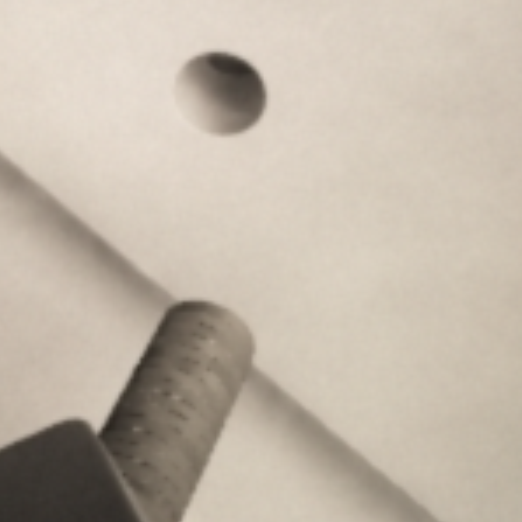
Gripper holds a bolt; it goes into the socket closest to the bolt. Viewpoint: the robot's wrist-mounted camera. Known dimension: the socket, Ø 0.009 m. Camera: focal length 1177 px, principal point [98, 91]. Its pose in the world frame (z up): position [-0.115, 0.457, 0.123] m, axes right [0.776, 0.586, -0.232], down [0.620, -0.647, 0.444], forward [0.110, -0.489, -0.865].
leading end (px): [209, 337]
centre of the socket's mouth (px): [218, 95]
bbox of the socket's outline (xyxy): [174, 54, 263, 135]
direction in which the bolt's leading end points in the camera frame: [0.41, -0.52, 0.75]
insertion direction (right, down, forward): [0.23, -0.44, 0.87]
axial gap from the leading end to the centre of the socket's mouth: 25.2 mm
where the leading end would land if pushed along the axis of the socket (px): [246, 182]
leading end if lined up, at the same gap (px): [173, 236]
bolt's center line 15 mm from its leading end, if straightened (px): [177, 467]
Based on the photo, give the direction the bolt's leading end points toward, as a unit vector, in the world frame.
[0.08, 0.21, -0.97]
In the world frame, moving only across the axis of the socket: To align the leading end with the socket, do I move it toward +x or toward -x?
-x
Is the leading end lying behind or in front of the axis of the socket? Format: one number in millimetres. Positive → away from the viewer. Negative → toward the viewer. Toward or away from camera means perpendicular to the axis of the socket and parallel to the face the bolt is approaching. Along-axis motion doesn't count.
8.8
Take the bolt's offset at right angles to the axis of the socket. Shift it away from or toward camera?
Toward
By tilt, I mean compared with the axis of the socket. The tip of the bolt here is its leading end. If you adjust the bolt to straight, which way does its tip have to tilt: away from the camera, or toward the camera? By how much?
Away from the camera, 9 degrees
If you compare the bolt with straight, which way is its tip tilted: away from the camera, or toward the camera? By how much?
Toward the camera, 9 degrees
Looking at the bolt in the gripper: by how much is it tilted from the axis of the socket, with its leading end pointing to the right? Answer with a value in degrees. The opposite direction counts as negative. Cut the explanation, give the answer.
9
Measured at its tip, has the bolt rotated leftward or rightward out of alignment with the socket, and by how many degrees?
Rightward, 9°
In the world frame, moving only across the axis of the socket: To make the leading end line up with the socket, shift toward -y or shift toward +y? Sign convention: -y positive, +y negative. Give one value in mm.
-5.6
